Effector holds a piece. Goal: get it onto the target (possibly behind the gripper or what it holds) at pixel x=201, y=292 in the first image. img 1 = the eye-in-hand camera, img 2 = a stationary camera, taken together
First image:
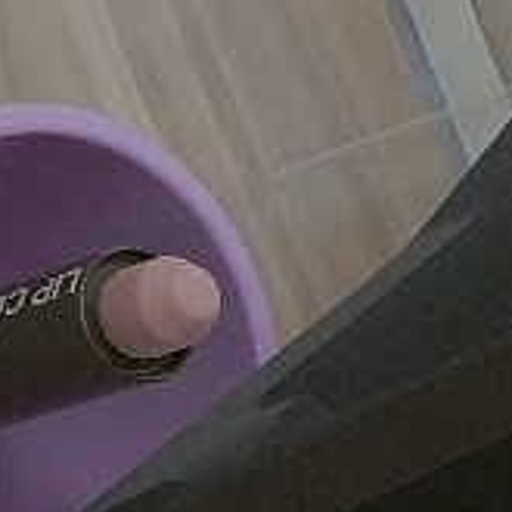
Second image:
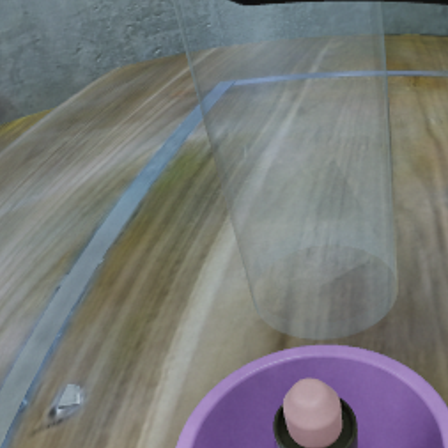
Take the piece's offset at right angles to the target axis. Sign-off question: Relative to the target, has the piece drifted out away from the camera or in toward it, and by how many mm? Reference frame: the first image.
In toward the camera, 4 mm
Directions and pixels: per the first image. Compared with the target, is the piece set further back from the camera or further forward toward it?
Further forward
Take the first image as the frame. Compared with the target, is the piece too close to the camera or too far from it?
Too close
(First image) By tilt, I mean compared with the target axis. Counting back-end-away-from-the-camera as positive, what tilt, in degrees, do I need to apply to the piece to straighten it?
-2 degrees
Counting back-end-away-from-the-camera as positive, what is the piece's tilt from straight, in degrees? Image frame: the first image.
2 degrees
